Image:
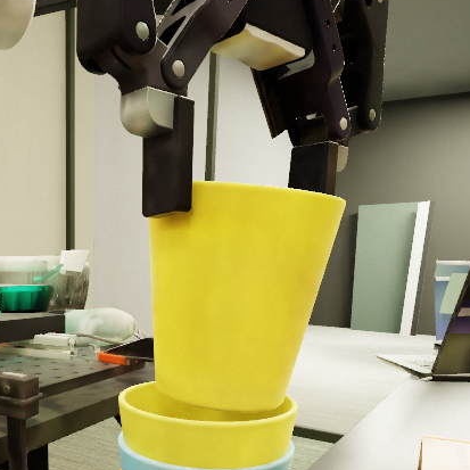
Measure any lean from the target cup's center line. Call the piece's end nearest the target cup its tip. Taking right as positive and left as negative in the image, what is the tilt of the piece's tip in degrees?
-4°
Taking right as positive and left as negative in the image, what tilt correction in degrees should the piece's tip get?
4°
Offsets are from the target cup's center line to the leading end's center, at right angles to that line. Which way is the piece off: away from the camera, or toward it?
toward
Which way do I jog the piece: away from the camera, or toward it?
away
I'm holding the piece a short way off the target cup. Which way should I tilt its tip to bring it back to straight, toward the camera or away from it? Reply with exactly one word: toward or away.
toward
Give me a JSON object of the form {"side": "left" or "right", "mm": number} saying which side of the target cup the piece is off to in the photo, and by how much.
{"side": "right", "mm": 5}
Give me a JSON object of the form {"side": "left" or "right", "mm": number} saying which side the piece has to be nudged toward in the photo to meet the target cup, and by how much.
{"side": "left", "mm": 5}
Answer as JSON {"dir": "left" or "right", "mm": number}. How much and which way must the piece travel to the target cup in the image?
{"dir": "left", "mm": 5}
